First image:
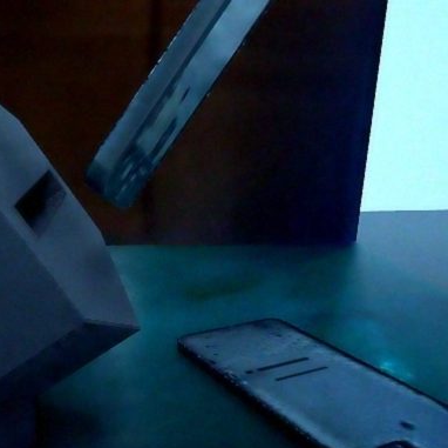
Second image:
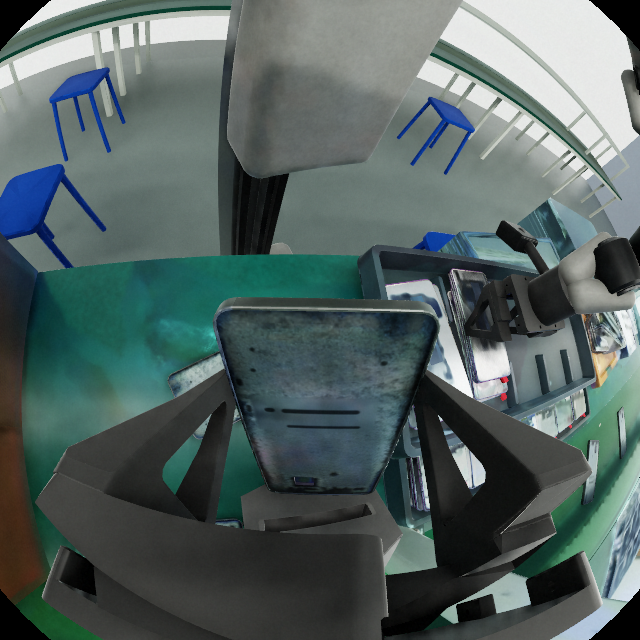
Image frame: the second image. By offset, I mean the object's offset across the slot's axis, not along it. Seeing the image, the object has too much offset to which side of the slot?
The left

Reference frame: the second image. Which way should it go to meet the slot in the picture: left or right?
Right

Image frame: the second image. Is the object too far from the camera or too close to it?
Too far from the camera, by 14 mm.

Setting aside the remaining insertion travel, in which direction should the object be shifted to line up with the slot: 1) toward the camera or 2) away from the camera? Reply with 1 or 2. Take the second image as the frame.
1

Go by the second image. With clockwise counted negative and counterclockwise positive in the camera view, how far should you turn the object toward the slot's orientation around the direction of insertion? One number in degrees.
+16°

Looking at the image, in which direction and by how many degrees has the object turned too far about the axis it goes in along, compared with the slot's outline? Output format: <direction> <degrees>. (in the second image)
clockwise 16

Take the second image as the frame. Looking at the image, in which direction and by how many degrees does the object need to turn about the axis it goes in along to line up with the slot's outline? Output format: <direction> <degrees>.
counterclockwise 16

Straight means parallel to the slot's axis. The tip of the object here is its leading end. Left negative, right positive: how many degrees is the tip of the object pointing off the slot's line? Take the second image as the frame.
2°

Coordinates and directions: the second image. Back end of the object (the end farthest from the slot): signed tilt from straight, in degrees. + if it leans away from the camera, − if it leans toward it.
-21°

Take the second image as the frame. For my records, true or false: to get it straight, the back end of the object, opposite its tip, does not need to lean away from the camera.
False

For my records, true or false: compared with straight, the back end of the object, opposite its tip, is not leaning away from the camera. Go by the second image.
True
